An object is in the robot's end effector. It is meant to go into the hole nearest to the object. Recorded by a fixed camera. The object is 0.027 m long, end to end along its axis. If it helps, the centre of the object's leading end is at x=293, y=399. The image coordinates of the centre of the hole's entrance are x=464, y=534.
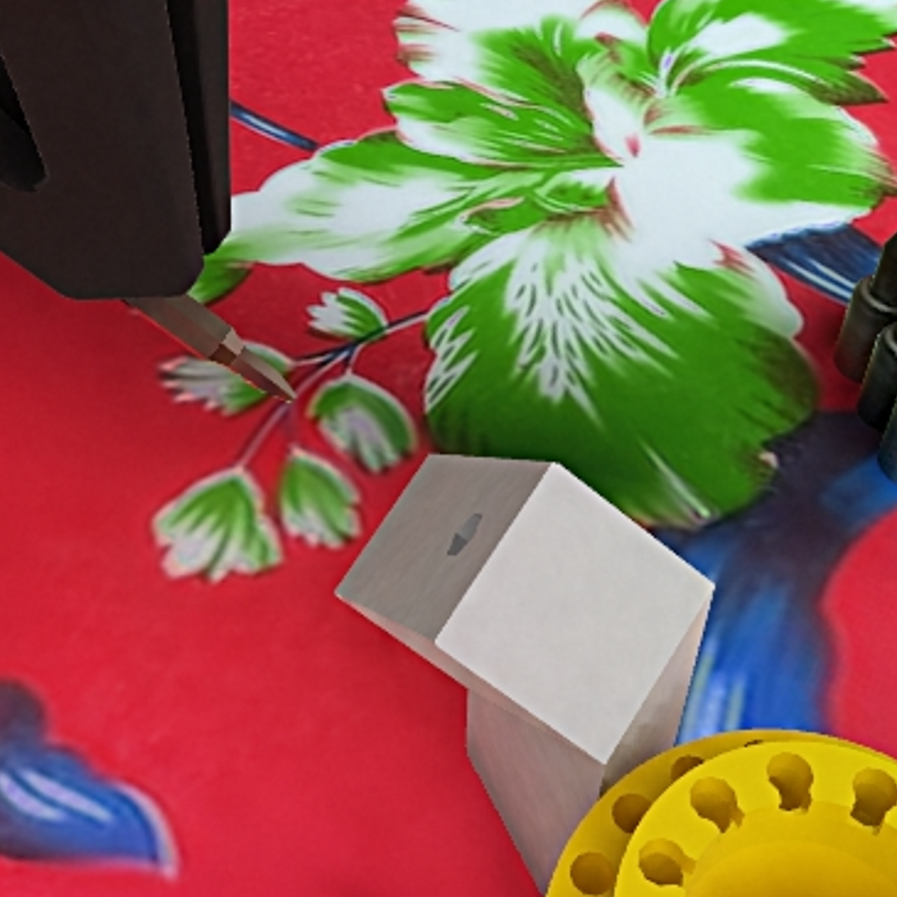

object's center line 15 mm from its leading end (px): x=166, y=306
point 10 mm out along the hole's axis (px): x=390, y=479
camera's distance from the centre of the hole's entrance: 14.5 cm
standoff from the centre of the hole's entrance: 23.6 mm
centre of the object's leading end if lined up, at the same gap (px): x=283, y=401
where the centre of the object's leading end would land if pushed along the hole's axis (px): x=479, y=537
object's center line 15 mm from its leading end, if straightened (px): x=166, y=305
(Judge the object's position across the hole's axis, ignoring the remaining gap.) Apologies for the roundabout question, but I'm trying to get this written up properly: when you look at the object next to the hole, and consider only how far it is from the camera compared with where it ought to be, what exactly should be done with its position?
Move it farther from the camera
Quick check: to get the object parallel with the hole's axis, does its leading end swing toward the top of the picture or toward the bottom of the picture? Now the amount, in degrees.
down, 0.4°
